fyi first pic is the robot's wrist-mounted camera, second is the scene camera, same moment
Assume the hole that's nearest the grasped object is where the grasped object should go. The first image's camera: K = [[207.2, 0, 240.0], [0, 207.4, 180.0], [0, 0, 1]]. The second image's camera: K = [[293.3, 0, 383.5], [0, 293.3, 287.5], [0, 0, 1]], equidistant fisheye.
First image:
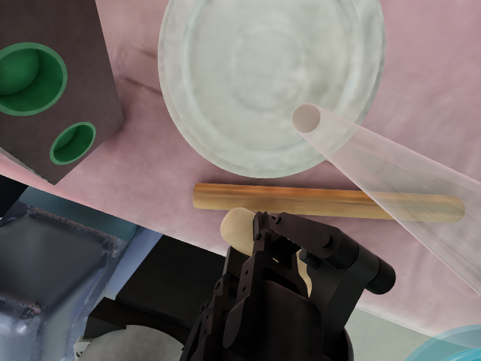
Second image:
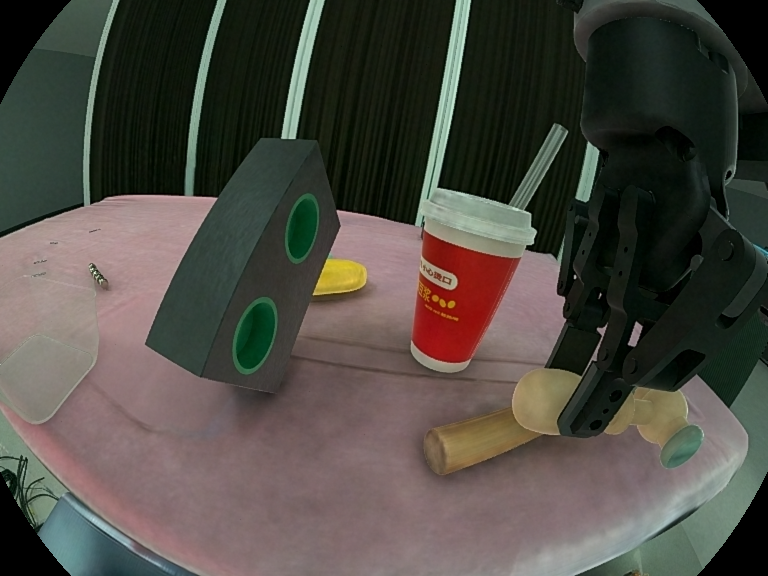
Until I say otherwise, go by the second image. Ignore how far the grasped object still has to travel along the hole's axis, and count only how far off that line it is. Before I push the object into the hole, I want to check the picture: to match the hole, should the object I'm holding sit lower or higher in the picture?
lower
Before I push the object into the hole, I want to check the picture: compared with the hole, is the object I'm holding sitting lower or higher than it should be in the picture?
higher
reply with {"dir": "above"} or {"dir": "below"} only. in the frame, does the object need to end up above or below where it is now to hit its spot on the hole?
{"dir": "below"}
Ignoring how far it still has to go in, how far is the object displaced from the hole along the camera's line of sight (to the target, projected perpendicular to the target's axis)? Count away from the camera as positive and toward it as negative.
+13.2 mm
